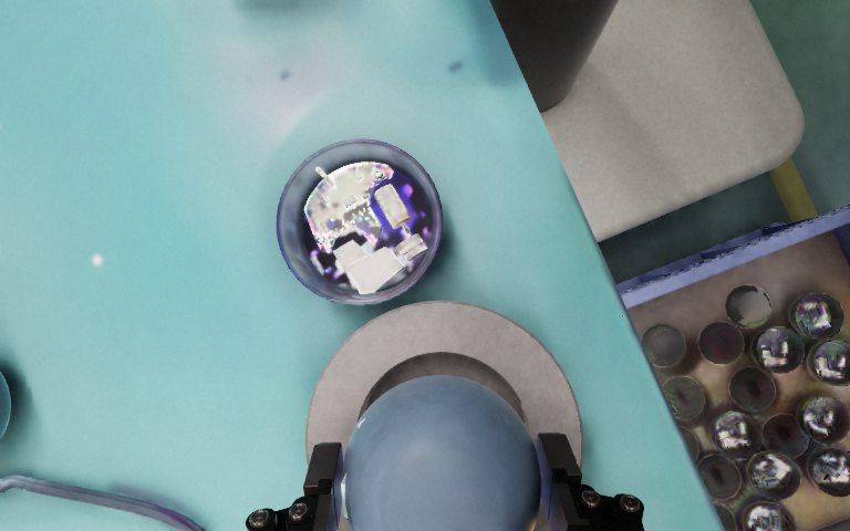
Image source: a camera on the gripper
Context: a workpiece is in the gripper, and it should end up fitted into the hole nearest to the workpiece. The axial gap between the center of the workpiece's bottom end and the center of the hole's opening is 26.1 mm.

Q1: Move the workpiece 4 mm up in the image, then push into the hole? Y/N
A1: No. Swing the workpiece's rear end 4 deg left, pivoting on its leading end. Then make that move, and push it straight in.
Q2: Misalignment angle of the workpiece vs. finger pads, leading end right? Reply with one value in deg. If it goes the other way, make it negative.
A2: 0
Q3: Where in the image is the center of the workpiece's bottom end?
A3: (440, 473)
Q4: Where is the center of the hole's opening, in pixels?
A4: (442, 440)
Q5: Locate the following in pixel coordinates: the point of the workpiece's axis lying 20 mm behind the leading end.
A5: (442, 494)
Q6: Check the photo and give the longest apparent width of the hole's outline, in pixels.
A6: 179
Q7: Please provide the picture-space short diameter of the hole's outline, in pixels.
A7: 174
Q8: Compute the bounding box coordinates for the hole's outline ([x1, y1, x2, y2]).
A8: [355, 352, 530, 529]
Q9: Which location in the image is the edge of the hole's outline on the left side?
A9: (355, 438)
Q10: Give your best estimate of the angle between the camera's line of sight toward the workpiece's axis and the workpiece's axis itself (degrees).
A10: 17
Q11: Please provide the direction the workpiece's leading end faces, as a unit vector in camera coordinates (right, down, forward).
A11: [-0.01, 0.07, 1.00]
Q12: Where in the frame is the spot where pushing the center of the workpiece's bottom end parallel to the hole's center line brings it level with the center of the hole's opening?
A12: (443, 451)
